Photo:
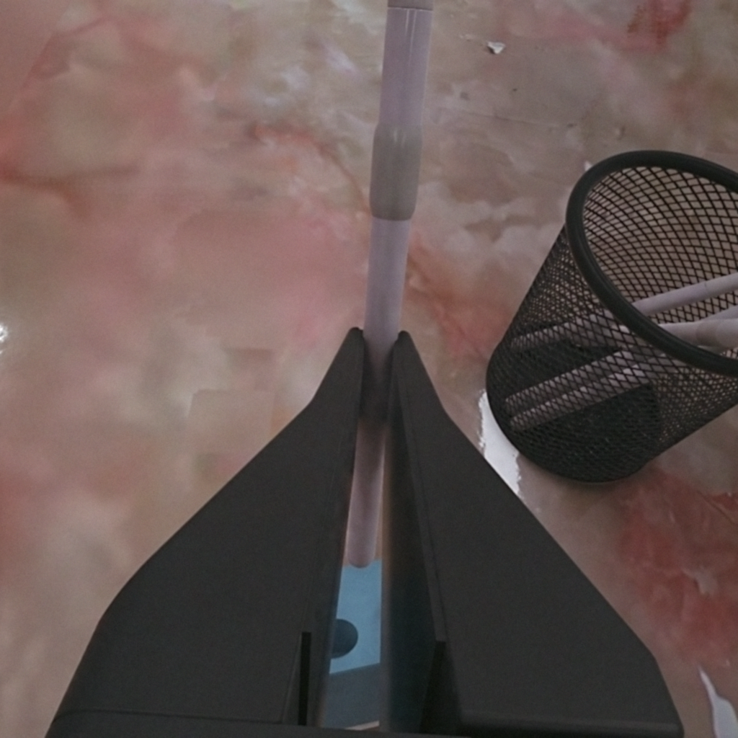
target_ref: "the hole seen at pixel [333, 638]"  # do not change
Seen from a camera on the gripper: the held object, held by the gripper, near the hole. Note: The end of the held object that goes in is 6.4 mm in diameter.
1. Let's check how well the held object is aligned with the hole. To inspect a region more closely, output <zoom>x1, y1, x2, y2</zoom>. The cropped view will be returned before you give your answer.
<zoom>260, 480, 490, 710</zoom>
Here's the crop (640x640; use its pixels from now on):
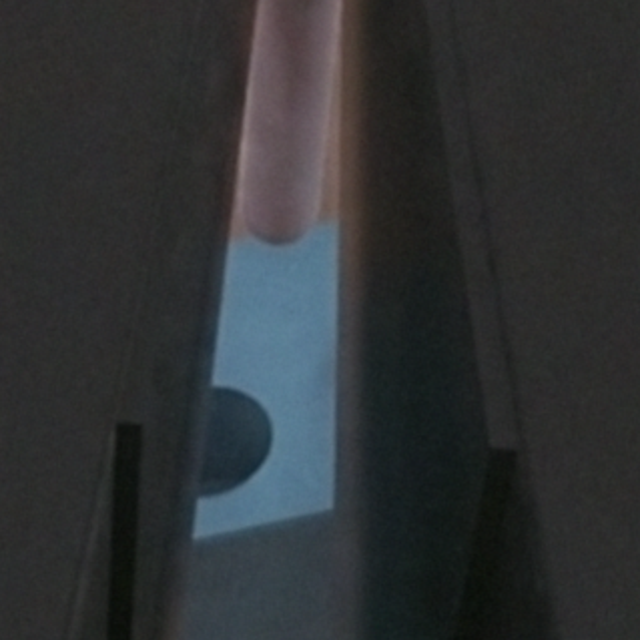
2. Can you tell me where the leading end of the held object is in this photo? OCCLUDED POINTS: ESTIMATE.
[275, 235]
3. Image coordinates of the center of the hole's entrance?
[204, 440]
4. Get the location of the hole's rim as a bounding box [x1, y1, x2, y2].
[135, 386, 273, 497]
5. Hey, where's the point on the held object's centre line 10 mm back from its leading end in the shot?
[284, 138]
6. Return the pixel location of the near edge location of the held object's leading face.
[280, 259]
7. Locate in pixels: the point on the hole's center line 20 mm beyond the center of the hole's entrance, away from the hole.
[174, 255]
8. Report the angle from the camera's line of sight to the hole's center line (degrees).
42.8
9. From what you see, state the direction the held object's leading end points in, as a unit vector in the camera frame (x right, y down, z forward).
[-0.08, 0.89, 0.44]
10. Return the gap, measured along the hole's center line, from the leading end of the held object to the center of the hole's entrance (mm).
17
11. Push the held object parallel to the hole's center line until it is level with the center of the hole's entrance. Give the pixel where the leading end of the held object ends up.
[296, 393]
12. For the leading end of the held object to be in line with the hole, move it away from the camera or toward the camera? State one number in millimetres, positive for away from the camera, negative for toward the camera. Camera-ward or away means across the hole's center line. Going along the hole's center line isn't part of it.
-3
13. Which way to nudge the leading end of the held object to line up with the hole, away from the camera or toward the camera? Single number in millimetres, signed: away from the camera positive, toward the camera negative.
-3
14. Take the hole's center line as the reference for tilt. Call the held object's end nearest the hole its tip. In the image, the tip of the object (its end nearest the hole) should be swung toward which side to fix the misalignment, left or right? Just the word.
right
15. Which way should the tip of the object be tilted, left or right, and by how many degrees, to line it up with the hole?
Right, 9.6 degrees
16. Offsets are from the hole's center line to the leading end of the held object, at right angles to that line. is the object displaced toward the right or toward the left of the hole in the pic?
toward the right
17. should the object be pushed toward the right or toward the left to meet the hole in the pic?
toward the left
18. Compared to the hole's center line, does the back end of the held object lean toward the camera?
Yes
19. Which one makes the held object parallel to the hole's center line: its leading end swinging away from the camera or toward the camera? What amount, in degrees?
2.1° toward
